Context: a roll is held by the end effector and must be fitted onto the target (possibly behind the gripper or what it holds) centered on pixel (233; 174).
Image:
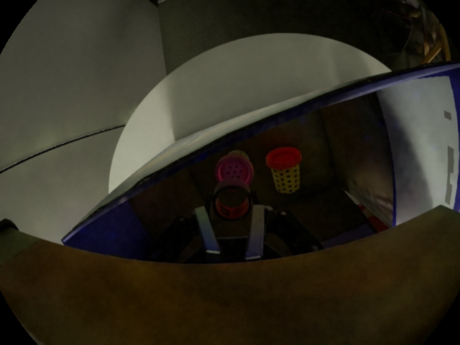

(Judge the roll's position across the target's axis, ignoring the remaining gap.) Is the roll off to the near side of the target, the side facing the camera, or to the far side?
far
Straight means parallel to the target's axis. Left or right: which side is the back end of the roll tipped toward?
Right
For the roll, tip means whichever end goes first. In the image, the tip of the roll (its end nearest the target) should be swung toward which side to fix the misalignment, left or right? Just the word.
right
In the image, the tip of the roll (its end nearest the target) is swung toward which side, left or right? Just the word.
left
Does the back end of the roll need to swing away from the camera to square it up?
Yes
